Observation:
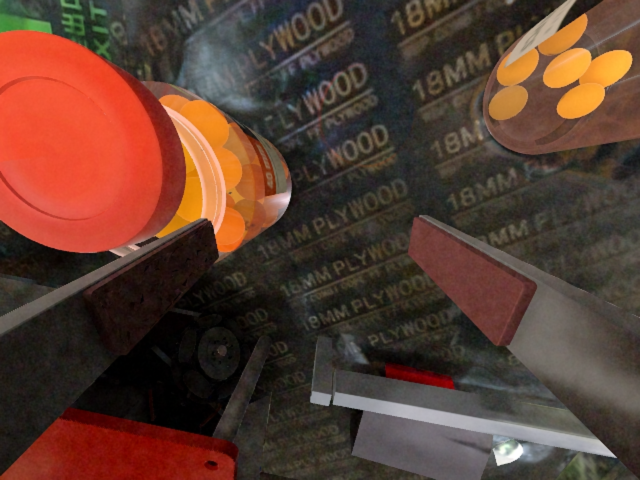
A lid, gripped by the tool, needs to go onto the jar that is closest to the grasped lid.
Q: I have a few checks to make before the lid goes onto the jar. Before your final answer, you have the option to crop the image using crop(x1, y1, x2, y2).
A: crop(0, 20, 380, 400)
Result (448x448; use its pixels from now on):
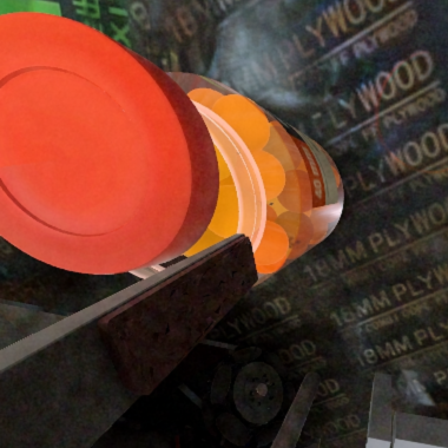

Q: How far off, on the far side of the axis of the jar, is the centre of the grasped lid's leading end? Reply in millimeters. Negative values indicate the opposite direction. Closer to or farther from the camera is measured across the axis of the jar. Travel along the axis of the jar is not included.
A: 13

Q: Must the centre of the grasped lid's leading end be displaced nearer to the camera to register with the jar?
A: yes

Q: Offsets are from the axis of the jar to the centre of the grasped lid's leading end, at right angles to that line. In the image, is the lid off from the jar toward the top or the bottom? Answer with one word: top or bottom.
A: top

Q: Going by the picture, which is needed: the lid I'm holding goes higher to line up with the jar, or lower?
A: lower

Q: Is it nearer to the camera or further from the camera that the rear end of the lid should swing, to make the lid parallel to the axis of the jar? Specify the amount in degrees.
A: further, 4°

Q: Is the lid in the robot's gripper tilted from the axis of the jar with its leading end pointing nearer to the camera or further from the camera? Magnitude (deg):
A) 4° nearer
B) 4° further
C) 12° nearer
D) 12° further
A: B
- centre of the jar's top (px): (151, 197)
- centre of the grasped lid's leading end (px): (111, 164)
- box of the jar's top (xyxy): [58, 87, 244, 286]
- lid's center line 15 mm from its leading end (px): (80, 159)
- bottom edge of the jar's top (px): (171, 286)
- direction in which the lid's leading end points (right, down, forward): [-0.01, -0.22, 0.98]
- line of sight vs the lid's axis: 46°
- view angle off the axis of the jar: 47°
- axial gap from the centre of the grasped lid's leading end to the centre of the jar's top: 7 mm
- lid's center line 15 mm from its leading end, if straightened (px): (79, 161)
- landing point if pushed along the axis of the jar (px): (124, 165)
